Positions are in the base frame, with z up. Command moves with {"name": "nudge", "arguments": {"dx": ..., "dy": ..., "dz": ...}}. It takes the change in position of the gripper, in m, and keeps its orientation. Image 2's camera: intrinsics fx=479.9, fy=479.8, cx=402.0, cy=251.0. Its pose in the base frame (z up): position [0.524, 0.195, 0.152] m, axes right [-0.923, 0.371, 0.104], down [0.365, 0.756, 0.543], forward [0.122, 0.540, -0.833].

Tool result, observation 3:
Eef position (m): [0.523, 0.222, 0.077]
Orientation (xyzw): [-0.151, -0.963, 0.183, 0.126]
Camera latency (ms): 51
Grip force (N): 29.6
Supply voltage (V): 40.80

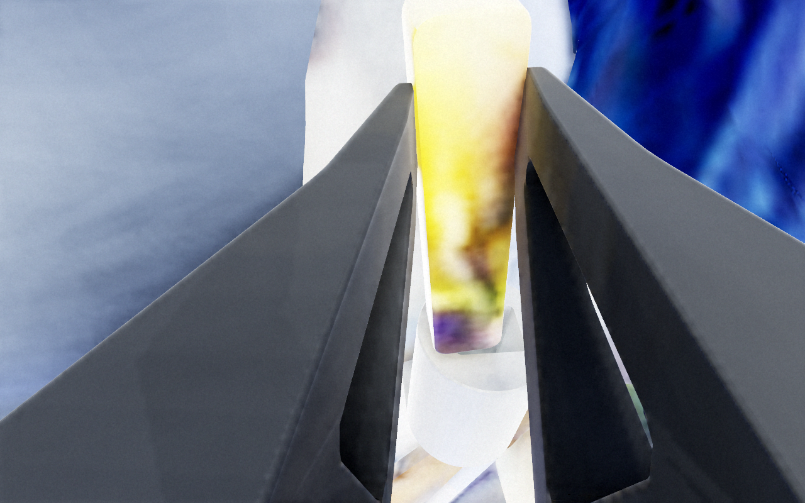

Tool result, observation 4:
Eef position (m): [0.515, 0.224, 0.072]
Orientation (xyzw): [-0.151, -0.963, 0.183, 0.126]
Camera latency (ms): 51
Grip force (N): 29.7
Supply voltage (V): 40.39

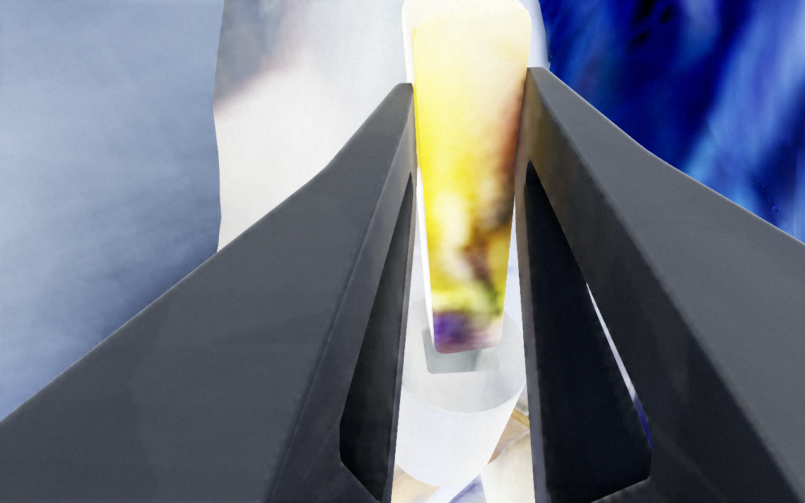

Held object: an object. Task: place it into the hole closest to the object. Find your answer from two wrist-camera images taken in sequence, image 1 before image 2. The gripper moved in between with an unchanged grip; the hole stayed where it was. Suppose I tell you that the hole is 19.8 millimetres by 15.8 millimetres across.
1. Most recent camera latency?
51 ms

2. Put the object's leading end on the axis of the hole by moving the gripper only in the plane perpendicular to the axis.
{"name": "nudge", "arguments": {"dx": 0.001, "dy": 0.000, "dz": 0.002}}
